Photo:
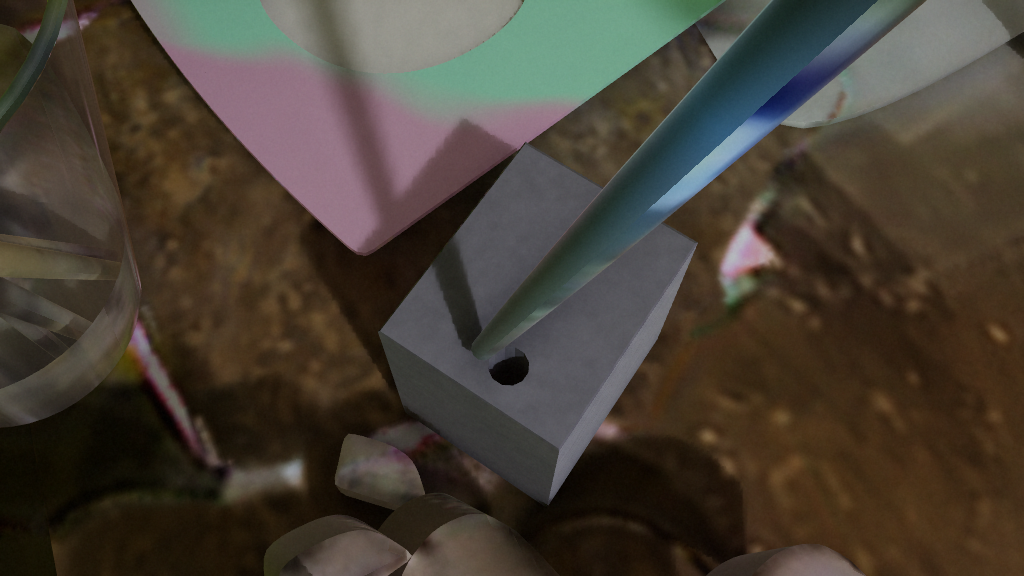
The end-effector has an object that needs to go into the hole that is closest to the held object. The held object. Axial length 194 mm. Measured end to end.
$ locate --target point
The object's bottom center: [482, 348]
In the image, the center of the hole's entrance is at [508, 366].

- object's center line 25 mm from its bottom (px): [535, 299]
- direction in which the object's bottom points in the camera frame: [-0.29, 0.30, 0.91]
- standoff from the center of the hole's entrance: 0.0034 m
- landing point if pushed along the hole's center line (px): [483, 356]
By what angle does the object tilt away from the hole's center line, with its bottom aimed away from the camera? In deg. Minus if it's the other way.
4.8
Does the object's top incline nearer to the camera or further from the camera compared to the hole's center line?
nearer
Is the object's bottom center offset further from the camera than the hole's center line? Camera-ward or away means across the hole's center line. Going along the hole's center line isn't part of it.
yes
